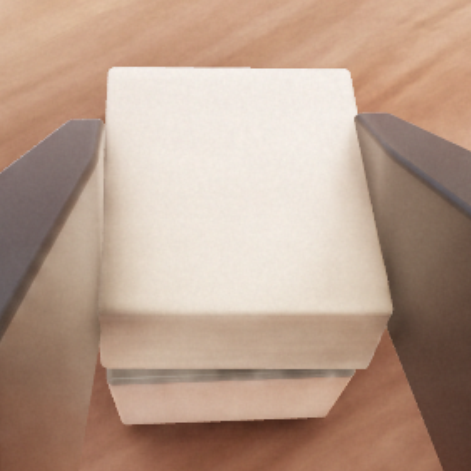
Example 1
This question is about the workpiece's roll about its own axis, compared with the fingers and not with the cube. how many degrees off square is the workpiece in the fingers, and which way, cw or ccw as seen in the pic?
2° cw

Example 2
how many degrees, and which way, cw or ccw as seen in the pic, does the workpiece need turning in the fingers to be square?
2° ccw

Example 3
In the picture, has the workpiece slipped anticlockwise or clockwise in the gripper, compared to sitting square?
clockwise

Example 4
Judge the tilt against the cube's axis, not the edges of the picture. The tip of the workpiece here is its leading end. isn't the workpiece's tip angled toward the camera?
yes
